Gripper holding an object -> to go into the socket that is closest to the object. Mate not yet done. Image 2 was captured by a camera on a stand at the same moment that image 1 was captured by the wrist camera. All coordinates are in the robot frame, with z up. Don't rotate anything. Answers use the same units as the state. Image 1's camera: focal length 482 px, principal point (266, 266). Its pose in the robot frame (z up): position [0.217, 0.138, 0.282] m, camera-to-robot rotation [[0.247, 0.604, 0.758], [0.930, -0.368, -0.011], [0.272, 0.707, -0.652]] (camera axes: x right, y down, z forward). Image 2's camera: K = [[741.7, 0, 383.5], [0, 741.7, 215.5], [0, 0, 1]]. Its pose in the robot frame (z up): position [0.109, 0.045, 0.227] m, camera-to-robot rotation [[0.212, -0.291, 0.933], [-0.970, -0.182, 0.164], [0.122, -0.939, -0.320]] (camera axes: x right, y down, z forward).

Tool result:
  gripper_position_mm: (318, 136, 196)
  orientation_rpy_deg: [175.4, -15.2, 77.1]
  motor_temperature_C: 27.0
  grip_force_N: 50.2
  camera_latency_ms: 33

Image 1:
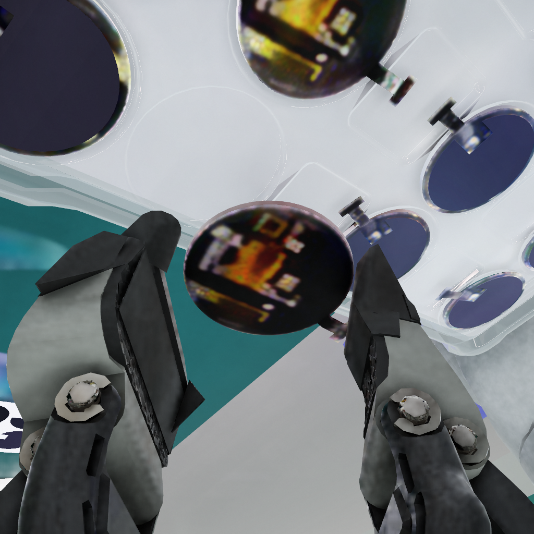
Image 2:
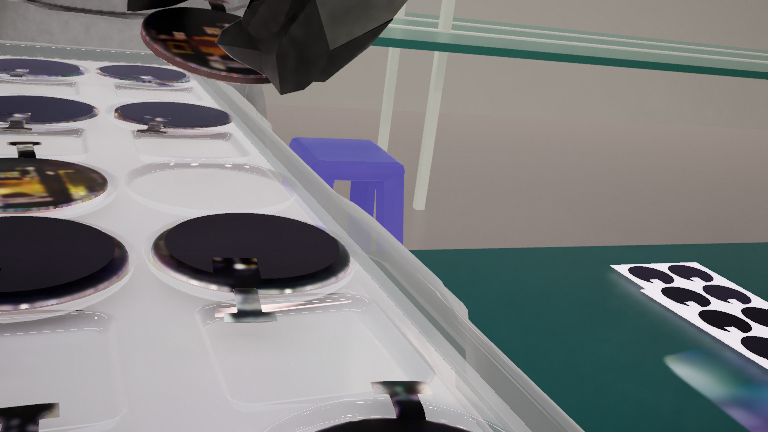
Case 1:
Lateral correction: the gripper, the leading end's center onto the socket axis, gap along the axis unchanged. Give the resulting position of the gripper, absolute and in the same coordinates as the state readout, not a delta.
(305, 131, 196)
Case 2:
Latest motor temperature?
27.0 C
